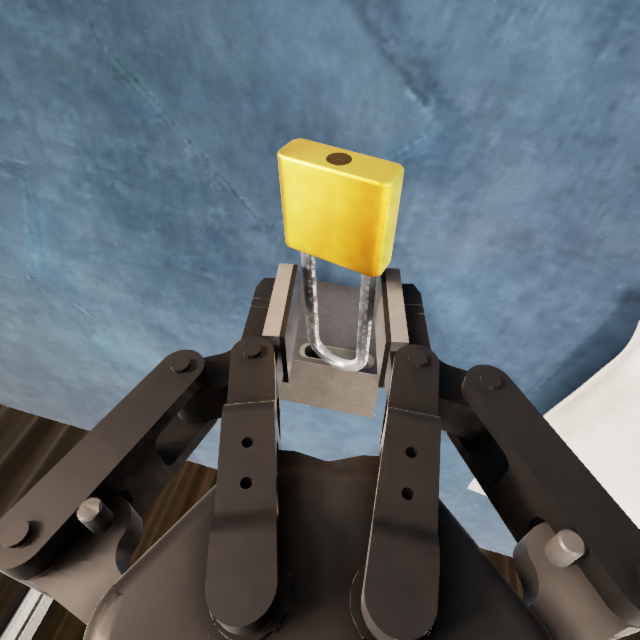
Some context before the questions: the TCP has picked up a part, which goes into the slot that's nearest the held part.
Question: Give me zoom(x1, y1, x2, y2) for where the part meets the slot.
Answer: zoom(120, 120, 420, 420)
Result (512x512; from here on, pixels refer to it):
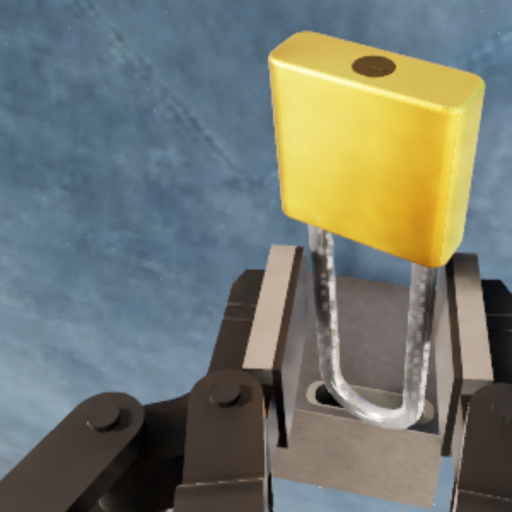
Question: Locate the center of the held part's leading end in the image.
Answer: [370, 419]
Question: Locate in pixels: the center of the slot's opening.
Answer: [369, 401]
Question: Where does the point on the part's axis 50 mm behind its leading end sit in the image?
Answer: [374, 283]
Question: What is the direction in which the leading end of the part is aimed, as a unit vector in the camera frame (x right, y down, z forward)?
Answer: [0.01, 0.66, 0.75]
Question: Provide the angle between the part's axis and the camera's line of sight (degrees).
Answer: 35°
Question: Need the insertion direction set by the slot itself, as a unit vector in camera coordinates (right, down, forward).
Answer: [-0.01, 0.67, 0.74]
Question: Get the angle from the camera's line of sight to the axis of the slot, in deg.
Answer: 37°
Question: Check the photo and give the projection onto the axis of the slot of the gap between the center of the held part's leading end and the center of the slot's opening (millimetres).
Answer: 2.3 mm
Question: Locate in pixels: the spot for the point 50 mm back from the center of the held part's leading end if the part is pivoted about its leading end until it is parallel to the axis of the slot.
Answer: [379, 281]
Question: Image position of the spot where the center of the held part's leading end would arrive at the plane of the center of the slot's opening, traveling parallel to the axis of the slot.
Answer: [370, 424]
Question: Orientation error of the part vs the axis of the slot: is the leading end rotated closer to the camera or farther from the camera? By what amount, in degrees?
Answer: farther, 1°
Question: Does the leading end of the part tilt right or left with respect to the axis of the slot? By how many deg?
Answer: right, 1°
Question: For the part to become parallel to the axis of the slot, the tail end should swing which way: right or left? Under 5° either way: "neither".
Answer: neither
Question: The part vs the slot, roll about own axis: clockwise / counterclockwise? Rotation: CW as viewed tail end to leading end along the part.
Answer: clockwise
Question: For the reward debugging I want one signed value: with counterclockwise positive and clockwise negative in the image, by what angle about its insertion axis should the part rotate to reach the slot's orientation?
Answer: 17°
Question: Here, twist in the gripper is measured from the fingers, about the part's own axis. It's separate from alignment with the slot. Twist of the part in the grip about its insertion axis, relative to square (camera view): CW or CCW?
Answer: CW
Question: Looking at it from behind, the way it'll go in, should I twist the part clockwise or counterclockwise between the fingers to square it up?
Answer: counterclockwise
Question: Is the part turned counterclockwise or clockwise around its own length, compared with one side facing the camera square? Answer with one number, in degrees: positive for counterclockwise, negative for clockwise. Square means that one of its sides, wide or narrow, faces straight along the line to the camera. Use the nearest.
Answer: -27
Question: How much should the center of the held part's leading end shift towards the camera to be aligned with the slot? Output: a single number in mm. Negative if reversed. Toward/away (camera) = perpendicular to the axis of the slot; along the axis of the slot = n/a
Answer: -7.7
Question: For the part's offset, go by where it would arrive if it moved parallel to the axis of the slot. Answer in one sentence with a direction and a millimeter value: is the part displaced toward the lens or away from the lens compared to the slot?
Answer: It is displaced 7.7 mm toward the lens.
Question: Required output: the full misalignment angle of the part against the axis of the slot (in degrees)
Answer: 1°
